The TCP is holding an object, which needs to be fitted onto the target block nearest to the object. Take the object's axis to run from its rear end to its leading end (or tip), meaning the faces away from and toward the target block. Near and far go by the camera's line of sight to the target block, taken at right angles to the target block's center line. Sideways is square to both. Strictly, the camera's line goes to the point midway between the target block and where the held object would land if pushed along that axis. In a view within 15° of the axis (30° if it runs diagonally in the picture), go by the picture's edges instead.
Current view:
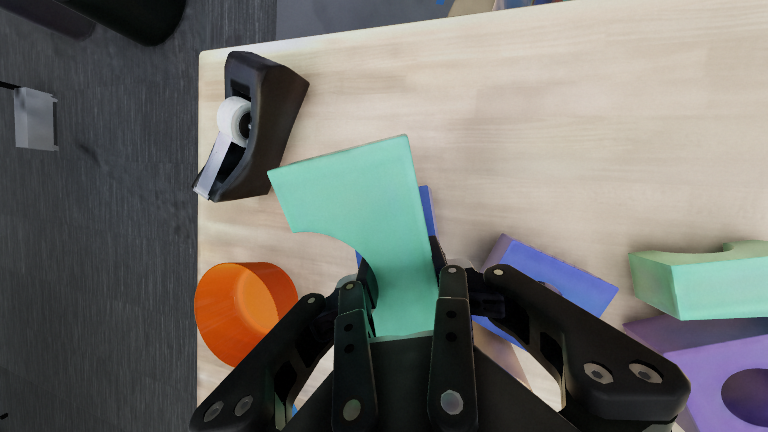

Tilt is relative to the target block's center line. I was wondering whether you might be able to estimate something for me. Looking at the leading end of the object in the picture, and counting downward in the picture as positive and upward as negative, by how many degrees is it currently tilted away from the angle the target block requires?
-21°
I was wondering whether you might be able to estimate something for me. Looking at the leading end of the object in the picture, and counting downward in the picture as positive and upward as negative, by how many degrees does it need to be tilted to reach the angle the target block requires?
+21°
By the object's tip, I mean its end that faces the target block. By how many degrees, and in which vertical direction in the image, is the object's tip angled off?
21° up
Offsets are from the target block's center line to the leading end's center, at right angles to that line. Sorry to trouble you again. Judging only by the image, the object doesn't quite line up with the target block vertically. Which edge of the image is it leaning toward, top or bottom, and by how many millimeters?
Bottom, 5.1 mm
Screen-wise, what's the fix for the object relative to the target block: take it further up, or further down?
Take it further up on the screen.
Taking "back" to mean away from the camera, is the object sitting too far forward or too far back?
too far back
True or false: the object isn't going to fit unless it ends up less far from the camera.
True
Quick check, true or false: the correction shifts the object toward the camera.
True
